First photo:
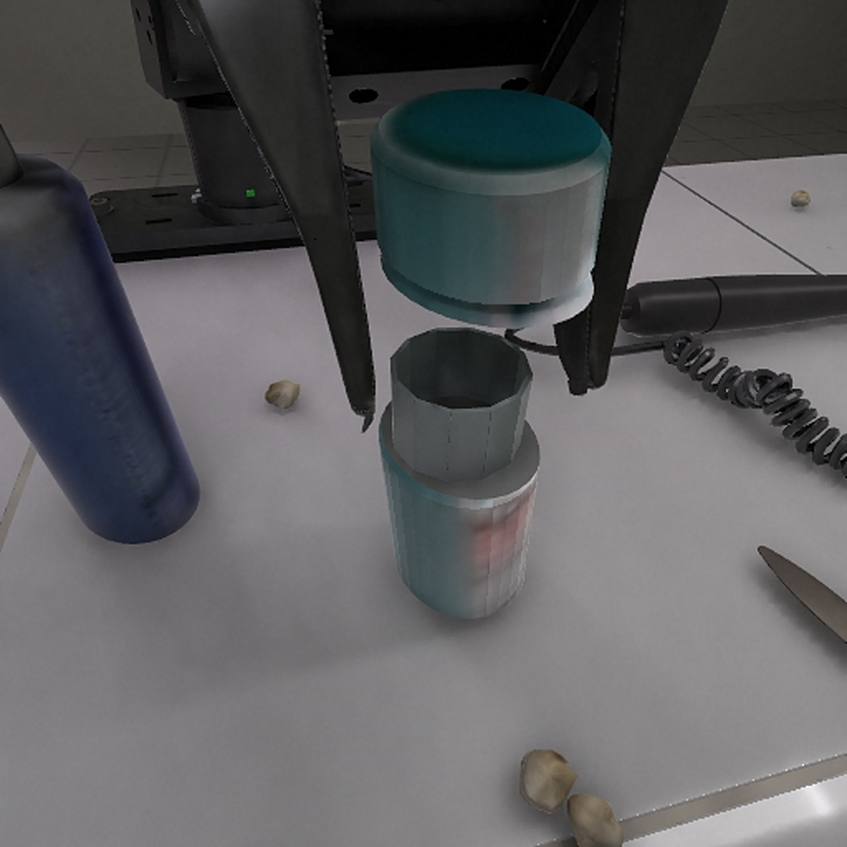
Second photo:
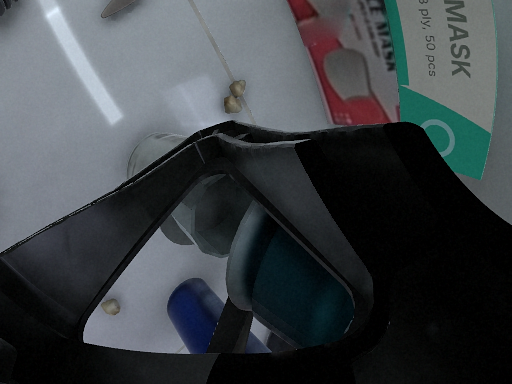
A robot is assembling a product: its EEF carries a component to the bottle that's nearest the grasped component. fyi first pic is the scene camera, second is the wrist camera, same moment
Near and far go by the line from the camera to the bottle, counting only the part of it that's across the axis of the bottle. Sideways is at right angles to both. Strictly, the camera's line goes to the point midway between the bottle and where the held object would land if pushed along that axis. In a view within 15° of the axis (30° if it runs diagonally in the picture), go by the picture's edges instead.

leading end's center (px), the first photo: [484, 264]
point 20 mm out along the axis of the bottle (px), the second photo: [275, 241]
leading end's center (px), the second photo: [290, 237]

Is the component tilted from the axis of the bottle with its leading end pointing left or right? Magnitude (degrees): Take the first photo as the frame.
0 degrees
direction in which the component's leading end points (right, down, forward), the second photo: [-0.62, -0.26, 0.74]

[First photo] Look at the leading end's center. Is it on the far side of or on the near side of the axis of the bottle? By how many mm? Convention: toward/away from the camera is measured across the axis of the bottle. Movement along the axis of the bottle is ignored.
1.2 mm to the near side

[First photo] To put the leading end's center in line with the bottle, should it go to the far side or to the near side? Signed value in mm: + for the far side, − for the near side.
1.2
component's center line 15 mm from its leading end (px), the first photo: [491, 181]

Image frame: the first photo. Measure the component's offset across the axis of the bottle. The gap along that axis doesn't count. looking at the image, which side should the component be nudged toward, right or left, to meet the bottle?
left
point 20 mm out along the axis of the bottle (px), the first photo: [466, 282]
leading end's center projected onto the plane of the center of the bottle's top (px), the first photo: [474, 370]
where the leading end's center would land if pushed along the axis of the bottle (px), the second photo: [235, 206]
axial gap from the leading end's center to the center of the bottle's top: 24.6 mm
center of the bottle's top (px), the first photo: [460, 366]
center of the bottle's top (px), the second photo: [234, 215]
